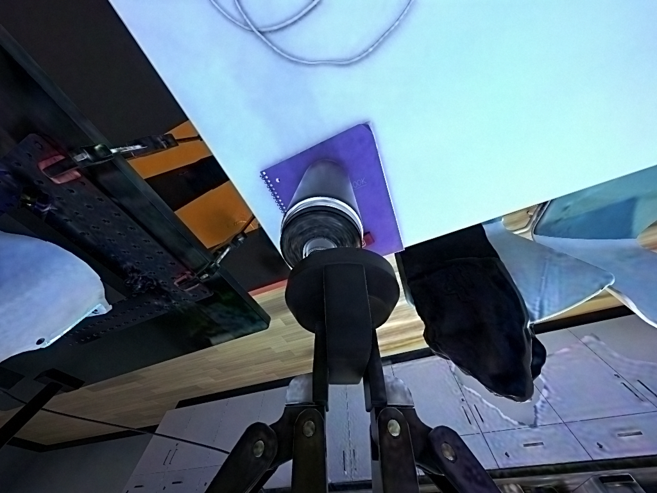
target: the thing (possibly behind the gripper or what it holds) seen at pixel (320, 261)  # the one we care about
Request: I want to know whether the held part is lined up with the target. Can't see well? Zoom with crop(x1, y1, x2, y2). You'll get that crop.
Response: crop(260, 190, 500, 430)
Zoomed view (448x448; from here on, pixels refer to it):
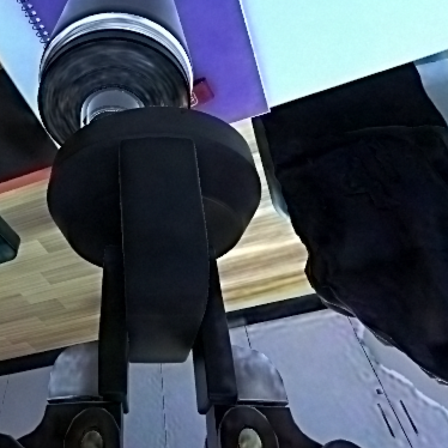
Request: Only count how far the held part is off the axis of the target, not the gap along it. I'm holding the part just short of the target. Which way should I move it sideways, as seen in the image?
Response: Left.
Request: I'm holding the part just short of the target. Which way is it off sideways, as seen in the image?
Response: Right.
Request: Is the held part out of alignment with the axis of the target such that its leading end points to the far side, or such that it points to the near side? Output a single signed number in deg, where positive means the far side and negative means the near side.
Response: -10
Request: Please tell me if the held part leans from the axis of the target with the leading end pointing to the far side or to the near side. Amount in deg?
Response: 10 degrees to the near side
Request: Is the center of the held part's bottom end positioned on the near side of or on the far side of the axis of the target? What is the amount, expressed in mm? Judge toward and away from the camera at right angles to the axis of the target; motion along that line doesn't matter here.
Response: 1 mm to the far side
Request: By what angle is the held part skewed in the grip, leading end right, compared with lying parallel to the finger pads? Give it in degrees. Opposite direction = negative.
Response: -1
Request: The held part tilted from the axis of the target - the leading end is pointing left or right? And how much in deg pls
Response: 1 degree left
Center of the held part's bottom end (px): (151, 178)
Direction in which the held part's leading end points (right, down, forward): [-0.01, -0.67, 0.74]
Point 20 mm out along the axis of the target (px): (110, 162)
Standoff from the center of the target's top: 28 mm
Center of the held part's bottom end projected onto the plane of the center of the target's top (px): (149, 134)
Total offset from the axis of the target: 16 mm
